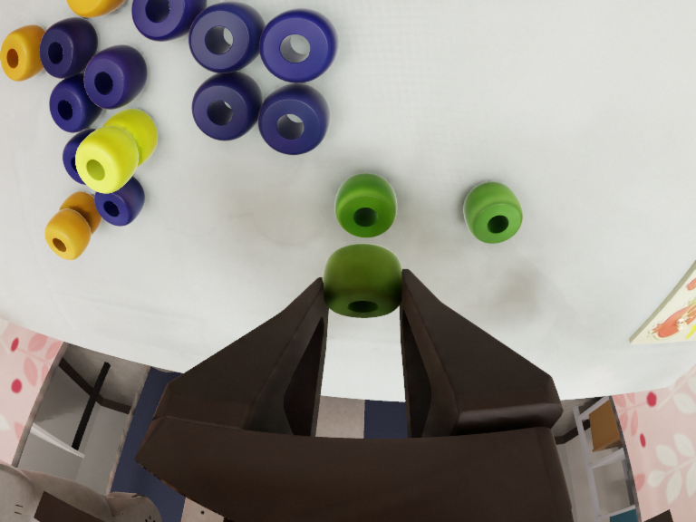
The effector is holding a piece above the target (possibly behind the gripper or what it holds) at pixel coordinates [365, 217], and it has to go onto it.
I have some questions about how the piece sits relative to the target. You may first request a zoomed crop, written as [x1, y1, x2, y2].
[260, 130, 450, 320]
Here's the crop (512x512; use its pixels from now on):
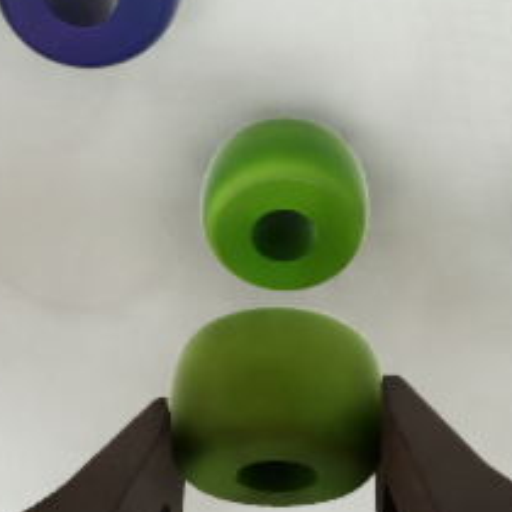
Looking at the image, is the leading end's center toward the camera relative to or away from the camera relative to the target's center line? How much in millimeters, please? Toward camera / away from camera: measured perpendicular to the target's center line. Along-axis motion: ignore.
4.4 mm toward
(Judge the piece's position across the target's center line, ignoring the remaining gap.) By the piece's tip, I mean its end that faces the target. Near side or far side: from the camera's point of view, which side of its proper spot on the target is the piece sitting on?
Near side
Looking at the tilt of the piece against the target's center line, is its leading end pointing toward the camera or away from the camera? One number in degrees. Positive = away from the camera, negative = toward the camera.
-17
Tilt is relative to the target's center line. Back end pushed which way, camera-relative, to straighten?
Toward the camera.
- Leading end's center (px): (277, 349)
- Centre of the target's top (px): (284, 236)
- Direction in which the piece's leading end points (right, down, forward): [0.03, -0.88, 0.48]
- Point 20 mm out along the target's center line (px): (282, 317)
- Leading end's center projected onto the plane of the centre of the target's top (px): (281, 214)
